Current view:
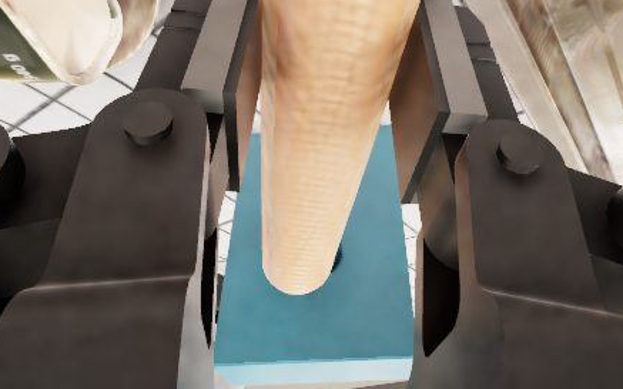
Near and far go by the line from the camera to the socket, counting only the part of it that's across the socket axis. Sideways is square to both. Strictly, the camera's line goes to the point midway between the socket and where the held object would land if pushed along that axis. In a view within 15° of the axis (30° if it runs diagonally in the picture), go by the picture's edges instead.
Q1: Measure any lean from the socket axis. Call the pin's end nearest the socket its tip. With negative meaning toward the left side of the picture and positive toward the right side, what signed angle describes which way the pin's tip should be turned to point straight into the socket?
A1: +11°

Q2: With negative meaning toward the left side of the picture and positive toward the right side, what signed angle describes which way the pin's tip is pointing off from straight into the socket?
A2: -11°

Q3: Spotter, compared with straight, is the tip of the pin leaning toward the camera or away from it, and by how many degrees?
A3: Away from the camera, 6°

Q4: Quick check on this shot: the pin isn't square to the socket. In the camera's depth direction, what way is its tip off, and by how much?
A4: Away from the camera, 6°

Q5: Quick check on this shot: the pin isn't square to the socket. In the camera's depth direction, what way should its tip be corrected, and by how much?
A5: Toward the camera, 6°

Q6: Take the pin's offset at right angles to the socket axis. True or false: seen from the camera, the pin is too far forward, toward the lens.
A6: True

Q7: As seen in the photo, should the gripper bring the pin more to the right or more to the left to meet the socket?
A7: It should bring it more to the right.
